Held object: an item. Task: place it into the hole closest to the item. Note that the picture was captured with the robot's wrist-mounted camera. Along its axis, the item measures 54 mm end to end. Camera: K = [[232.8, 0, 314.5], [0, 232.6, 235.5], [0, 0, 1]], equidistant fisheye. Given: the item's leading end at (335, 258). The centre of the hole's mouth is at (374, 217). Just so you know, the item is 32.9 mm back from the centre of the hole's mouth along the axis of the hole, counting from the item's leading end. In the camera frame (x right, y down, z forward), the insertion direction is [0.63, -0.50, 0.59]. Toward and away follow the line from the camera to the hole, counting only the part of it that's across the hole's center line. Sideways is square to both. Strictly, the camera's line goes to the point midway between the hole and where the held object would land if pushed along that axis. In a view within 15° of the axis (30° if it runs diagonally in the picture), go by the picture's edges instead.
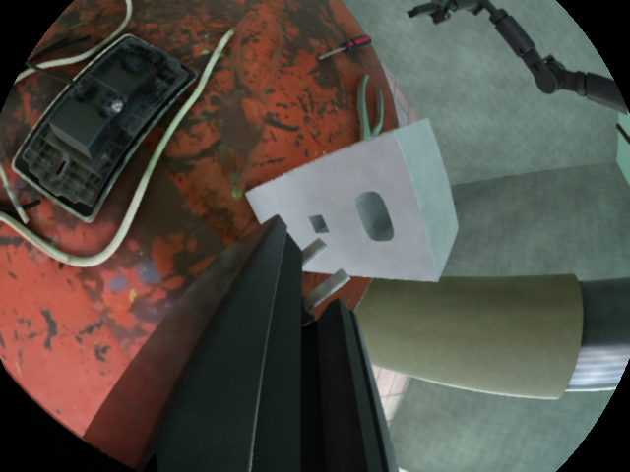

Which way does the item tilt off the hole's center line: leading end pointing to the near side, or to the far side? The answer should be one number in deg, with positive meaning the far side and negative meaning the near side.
-32.2
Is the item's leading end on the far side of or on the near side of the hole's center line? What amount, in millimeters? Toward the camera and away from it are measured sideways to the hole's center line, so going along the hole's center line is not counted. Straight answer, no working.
5.9 mm to the near side
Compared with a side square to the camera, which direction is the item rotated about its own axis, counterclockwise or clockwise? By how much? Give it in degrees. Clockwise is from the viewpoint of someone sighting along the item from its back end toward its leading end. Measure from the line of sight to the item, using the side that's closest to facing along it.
29.8° clockwise
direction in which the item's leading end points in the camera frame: [0.79, -0.61, 0.06]
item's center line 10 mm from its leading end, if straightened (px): (314, 278)
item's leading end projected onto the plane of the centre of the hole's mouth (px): (383, 210)
